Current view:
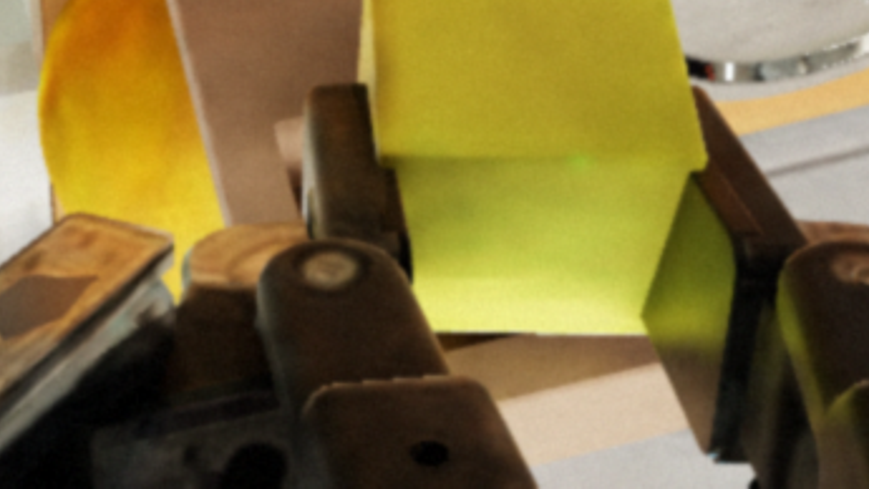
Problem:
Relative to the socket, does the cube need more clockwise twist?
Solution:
No.
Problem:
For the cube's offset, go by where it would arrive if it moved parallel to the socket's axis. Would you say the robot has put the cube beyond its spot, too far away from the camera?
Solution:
No
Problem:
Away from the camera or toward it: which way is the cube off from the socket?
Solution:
toward
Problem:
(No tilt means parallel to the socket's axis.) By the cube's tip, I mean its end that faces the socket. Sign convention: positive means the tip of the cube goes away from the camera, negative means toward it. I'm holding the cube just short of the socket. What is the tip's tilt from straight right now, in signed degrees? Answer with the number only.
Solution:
-9
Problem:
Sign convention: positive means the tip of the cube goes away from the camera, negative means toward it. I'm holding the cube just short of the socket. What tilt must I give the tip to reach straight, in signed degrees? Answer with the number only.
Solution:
9
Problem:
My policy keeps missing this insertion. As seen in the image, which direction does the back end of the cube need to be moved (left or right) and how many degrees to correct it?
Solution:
Left, 2 degrees
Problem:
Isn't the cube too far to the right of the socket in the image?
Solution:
Yes
